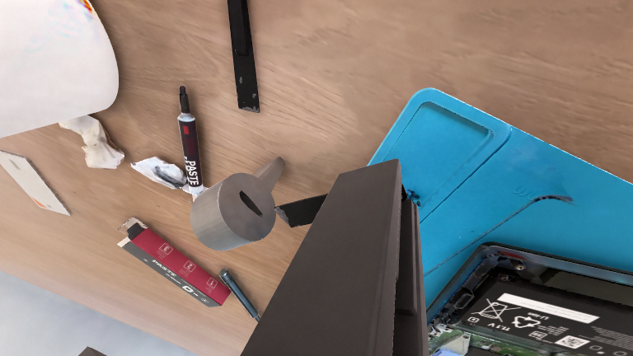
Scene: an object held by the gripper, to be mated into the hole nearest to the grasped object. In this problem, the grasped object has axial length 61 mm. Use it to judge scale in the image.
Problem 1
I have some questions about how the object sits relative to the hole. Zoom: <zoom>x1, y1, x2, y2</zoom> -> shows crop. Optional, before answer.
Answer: <zoom>230, 160, 360, 290</zoom>
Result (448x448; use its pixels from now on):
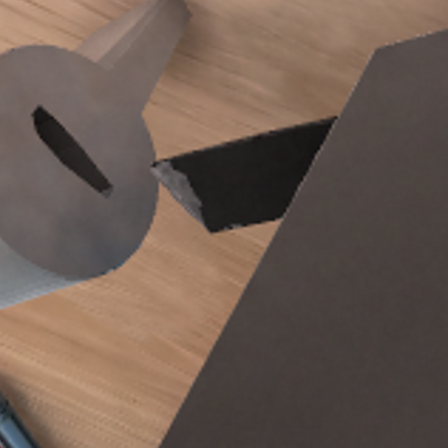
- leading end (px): [175, 200]
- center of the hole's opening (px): [72, 155]
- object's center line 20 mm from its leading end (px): [286, 176]
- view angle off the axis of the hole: 43°
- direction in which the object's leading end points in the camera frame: [-0.83, 0.26, 0.50]
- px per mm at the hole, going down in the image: 6.5
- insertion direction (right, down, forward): [-0.81, 0.36, 0.47]
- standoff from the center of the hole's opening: 13.3 mm
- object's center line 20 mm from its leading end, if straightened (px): [283, 159]
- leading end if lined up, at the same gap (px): [132, 127]
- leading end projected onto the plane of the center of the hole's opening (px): [114, 223]
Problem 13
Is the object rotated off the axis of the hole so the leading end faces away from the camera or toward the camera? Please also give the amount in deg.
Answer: away, 2°
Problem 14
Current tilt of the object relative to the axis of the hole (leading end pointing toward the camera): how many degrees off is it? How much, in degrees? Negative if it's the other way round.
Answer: -2
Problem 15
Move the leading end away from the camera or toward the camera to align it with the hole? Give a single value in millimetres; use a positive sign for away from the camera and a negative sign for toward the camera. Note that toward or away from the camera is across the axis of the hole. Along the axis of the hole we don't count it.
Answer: -2.8
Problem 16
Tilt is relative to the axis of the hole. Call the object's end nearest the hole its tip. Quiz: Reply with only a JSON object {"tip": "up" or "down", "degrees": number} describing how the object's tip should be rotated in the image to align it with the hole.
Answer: {"tip": "down", "degrees": 6}
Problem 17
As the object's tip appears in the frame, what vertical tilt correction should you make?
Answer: Tip tilted down
